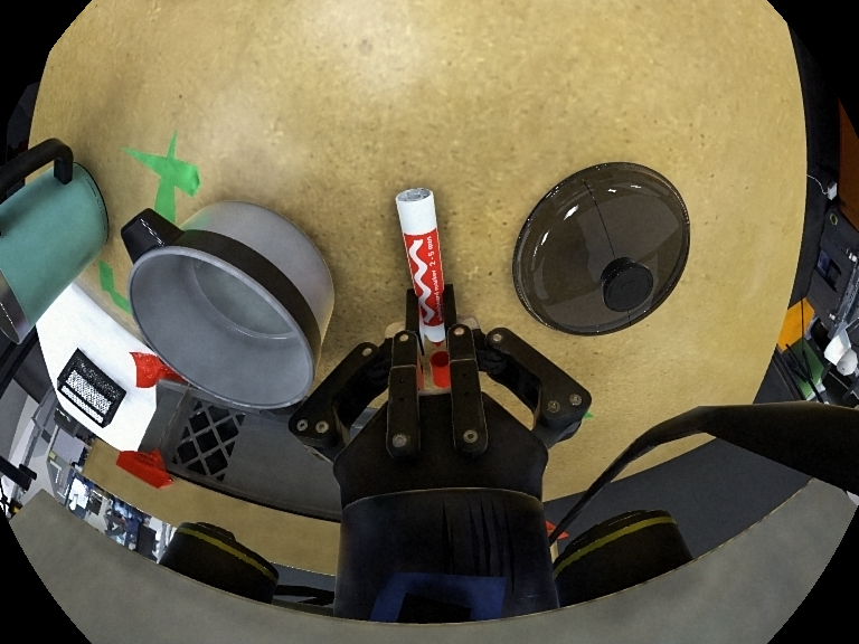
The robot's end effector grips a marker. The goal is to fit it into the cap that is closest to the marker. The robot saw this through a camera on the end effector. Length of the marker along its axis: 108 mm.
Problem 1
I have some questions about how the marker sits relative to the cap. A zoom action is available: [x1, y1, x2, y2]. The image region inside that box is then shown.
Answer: [390, 290, 510, 410]
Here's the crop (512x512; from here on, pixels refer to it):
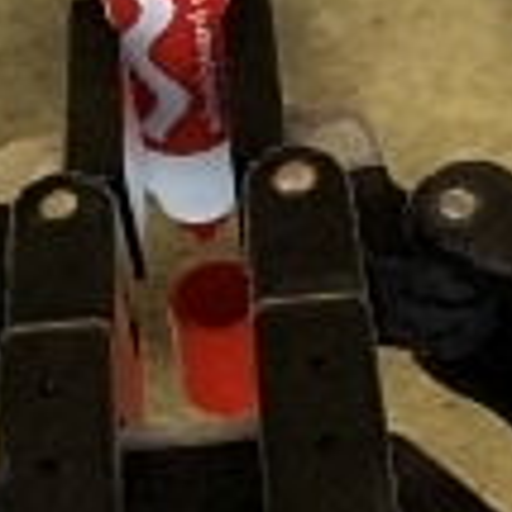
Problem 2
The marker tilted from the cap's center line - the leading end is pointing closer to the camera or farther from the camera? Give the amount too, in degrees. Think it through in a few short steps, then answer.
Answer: If it were straight, the marker would be seen about 43° from end-on
It's seen about 42° from end-on
Its tail end leans 43 - 42 = 1° closer to the camera, so its leading end points farther from the camera
=> 1° farther
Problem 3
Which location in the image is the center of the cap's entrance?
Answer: (217, 296)
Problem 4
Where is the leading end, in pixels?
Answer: (205, 235)
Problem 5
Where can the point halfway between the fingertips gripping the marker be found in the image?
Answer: (175, 34)
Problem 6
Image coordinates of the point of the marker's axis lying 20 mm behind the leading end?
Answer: (191, 148)
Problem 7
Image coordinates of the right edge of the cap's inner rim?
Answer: (257, 289)
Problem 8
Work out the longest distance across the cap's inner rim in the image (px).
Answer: 81
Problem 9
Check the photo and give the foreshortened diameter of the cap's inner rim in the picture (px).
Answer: 61
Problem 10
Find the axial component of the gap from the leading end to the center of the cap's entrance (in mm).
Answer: 12.5
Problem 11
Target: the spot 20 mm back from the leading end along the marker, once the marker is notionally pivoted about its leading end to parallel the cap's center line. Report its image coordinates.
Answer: (190, 146)
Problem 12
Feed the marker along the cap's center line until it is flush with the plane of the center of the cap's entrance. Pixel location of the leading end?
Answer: (214, 284)
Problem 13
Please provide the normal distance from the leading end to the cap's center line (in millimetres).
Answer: 2.6
